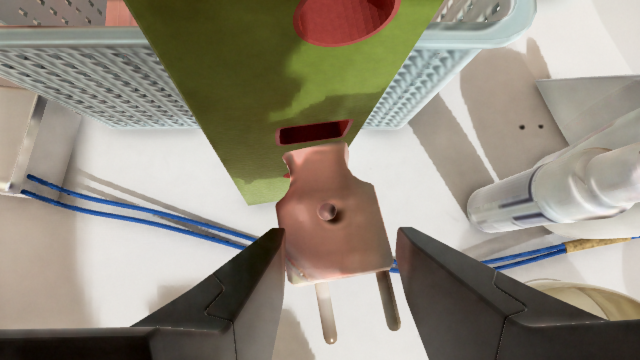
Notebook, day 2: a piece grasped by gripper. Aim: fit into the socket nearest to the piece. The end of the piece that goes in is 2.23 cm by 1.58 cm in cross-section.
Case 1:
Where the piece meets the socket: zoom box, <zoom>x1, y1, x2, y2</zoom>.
<zoom>170, 10, 520, 360</zoom>
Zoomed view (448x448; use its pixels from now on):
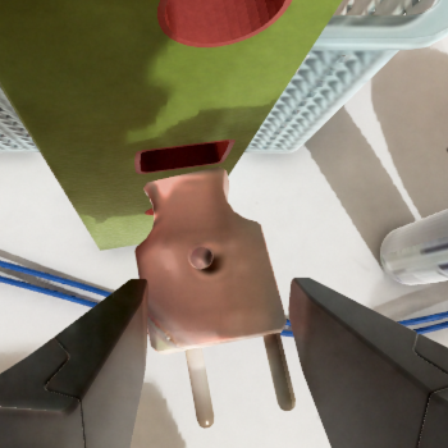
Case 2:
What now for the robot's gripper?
Tilt the piece's tail end 10 deg further from the camera, pivoting on its leading end. Turn it 14 deg clockwise, as seen from its tail end. Then guide it straight in.
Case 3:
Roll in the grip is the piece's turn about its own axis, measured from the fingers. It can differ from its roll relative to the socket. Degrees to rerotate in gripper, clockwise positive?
+10°
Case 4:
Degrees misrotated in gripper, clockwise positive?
-10°
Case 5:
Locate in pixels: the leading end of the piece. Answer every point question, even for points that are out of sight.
(187, 183)
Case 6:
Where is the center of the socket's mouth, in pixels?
(183, 157)
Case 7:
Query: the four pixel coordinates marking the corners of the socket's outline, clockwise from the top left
(140, 152), (231, 140), (219, 162), (139, 173)
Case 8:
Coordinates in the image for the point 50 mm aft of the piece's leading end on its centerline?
(222, 377)
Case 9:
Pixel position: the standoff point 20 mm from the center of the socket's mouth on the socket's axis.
(196, 228)
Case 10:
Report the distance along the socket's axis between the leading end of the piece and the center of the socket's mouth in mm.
7.4 mm
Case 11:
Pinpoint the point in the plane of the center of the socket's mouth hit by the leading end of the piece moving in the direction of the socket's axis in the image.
(182, 157)
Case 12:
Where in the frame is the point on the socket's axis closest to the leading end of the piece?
(187, 183)
